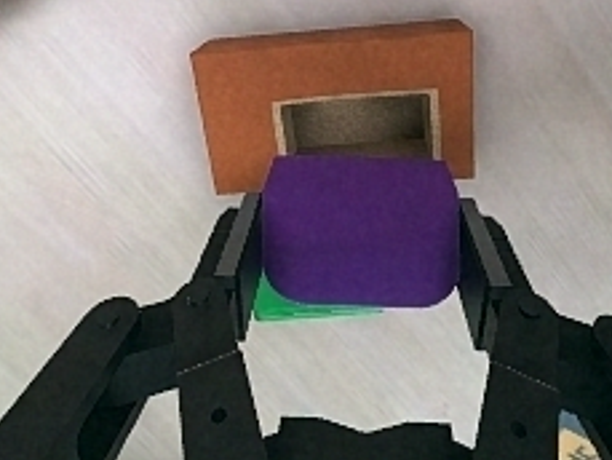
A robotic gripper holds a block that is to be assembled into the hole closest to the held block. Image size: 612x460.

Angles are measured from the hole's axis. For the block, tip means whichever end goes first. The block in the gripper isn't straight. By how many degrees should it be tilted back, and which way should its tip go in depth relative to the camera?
4°, tip away from the camera
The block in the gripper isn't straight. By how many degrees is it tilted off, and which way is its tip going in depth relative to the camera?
4°, tip toward the camera
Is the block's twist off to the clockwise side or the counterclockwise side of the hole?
clockwise
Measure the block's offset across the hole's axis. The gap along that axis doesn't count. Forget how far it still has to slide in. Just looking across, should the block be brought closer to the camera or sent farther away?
closer
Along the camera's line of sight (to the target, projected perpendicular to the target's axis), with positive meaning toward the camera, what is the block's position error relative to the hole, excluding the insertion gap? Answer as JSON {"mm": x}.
{"mm": -8.1}
